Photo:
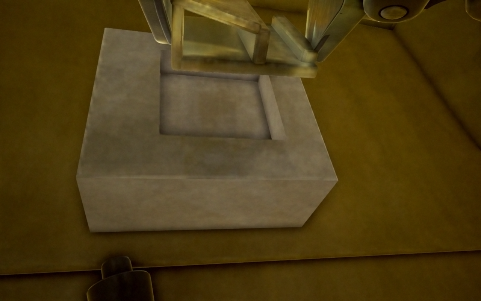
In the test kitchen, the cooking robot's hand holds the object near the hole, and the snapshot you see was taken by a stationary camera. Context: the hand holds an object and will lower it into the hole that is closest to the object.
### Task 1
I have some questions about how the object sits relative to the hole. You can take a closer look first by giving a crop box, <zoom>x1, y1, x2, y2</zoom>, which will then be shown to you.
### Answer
<zoom>90, 0, 340, 250</zoom>
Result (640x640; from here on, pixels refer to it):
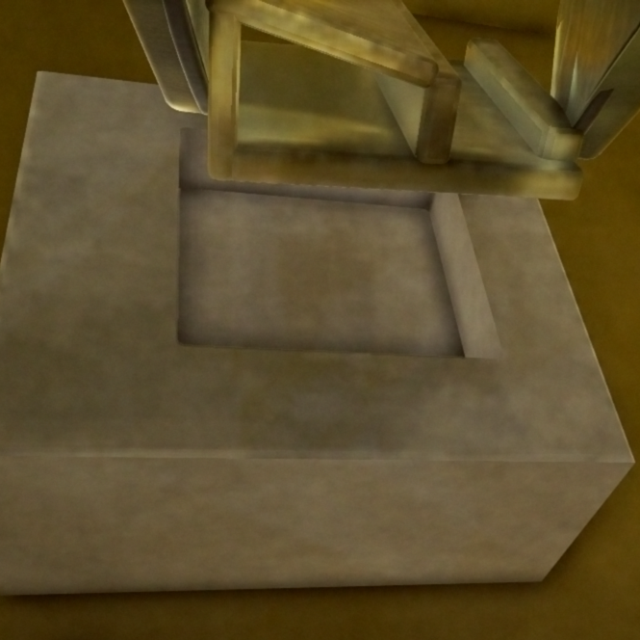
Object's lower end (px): (372, 126)
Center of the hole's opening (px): (331, 235)
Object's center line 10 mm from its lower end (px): (382, 46)
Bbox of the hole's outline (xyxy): [176, 126, 504, 358]
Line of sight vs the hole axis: 50°
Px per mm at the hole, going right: 6.9
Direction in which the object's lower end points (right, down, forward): [-0.13, 0.81, 0.57]
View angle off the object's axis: 72°
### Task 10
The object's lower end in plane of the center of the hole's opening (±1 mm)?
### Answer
No
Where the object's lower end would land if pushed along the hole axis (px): (345, 233)
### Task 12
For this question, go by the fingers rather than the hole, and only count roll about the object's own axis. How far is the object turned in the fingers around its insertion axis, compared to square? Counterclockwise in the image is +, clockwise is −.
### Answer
10°
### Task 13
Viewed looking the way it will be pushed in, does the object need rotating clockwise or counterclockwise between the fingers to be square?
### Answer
clockwise
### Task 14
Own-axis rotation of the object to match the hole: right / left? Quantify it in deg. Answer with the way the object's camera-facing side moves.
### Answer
Right, 1°
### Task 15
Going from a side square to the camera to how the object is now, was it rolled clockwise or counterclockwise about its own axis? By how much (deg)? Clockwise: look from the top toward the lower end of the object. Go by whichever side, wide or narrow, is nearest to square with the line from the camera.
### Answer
Counterclockwise, 11°
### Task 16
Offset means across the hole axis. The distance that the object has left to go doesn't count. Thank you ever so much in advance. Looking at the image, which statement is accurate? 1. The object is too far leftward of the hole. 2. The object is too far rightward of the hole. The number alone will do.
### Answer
2
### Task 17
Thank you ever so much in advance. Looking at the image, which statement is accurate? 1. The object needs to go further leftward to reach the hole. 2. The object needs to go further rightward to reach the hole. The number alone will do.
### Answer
1
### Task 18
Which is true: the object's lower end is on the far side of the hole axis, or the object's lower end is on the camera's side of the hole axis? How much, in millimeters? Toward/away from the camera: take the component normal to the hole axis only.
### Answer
Far side, 1.2 mm
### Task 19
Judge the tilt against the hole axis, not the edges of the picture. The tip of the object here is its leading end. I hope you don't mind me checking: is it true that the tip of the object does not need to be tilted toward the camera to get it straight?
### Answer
Yes
